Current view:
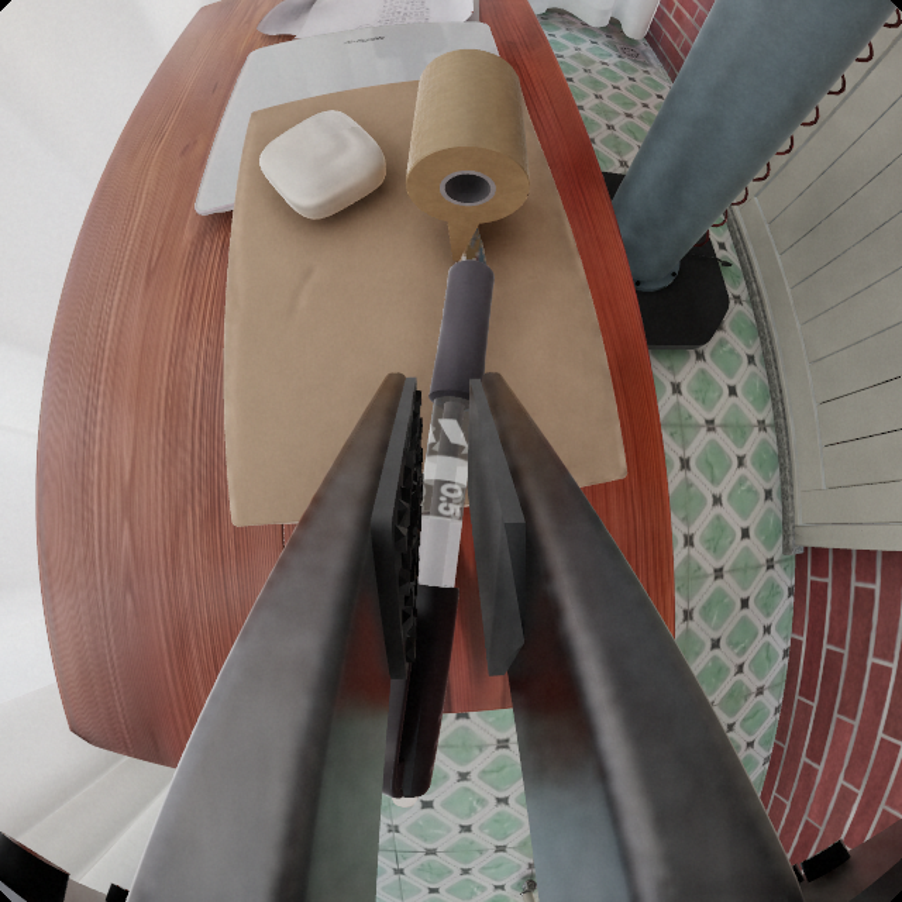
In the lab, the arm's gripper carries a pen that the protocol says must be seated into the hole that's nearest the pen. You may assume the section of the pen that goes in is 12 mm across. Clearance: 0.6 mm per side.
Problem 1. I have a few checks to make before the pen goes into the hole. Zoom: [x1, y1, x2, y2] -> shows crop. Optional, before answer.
[290, 140, 570, 420]
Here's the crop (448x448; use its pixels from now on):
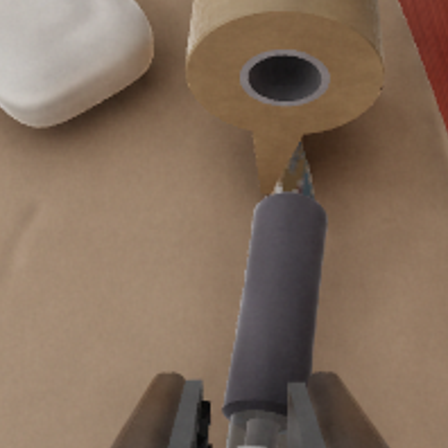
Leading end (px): (300, 142)
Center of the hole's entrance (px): (284, 79)
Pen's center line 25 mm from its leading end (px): (285, 256)
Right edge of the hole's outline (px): (321, 80)
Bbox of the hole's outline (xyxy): [247, 55, 321, 101]
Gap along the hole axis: 13.9 mm
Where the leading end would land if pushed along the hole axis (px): (300, 85)
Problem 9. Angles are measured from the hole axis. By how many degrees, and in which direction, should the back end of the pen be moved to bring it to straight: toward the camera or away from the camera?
6.6°, away from the camera
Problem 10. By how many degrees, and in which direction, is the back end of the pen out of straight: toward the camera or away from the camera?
6.6°, toward the camera
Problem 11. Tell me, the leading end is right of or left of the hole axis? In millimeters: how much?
2.9 mm right
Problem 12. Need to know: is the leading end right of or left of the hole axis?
Right
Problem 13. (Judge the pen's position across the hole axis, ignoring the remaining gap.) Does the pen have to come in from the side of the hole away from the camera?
Yes
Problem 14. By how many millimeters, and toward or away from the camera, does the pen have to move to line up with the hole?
1.8 mm toward the camera.
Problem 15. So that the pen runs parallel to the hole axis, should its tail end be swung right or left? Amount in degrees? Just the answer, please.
5.0° right
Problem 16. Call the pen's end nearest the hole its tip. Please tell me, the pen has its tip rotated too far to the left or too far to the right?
Too far to the right.
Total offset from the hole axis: 3.5 mm
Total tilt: 8.3°
